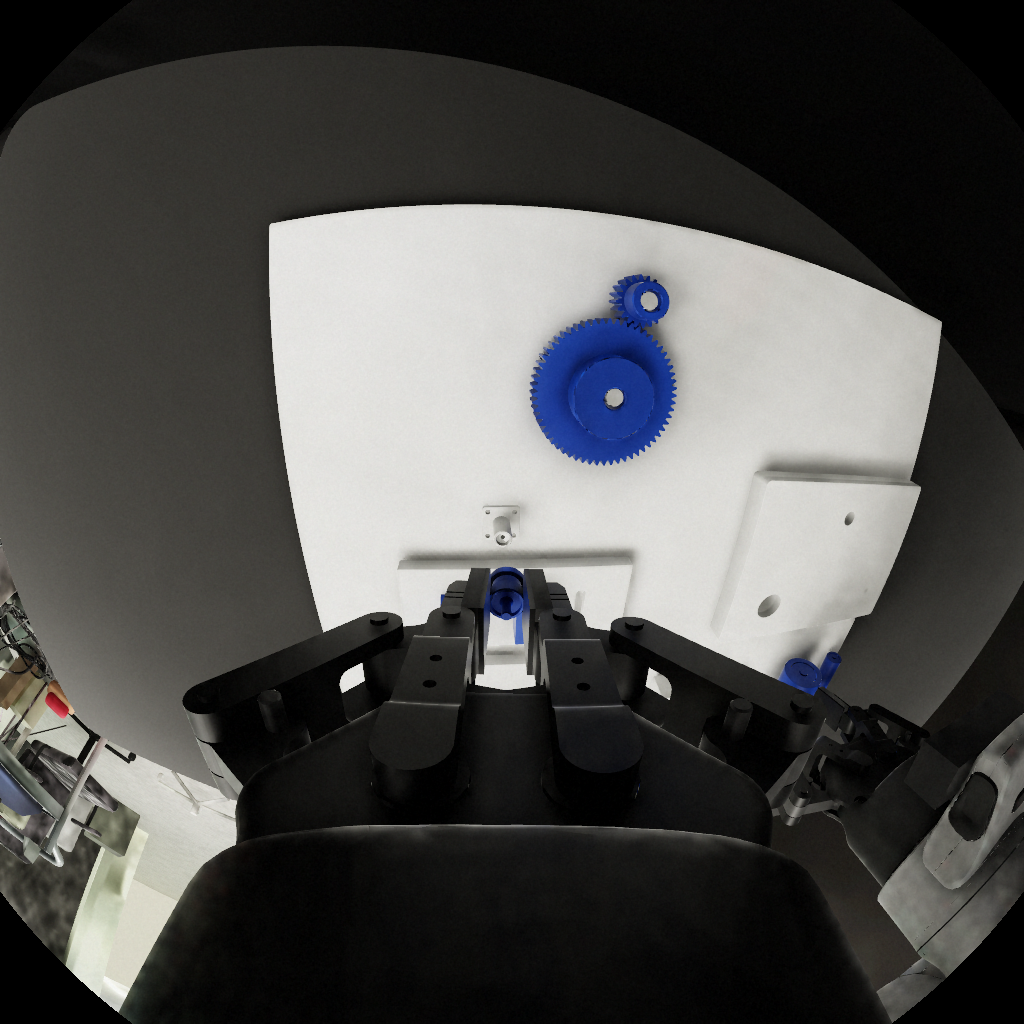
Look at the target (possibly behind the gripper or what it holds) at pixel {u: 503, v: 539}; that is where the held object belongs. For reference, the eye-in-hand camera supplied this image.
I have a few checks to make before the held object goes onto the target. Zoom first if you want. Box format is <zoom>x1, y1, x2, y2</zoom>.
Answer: <zoom>450, 510, 580, 640</zoom>
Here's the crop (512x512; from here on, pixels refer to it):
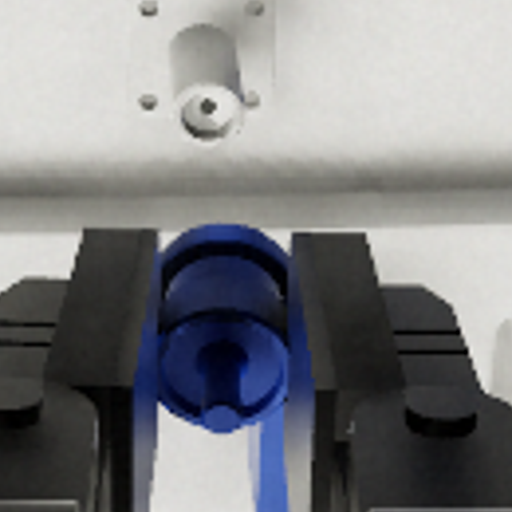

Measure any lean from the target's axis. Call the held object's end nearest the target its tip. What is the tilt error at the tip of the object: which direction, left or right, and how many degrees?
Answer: Right, 4°

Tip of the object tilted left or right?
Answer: Right

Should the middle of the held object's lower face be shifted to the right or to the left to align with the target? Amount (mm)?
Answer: 0.6 mm right

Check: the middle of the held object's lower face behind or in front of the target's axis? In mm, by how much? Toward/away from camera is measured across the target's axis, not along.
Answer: 2.5 mm behind

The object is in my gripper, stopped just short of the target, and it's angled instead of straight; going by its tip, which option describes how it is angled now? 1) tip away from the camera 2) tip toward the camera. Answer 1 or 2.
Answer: 1

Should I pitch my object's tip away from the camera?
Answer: No.
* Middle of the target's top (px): [209, 116]
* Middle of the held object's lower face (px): [223, 285]
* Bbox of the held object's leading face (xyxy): [148, 220, 297, 347]
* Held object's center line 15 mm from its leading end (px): [222, 371]
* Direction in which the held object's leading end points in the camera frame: [0.00, -0.38, 0.93]

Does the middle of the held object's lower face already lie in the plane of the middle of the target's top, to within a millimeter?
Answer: No
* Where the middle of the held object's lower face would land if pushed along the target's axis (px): [206, 136]
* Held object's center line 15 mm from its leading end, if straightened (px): [234, 380]
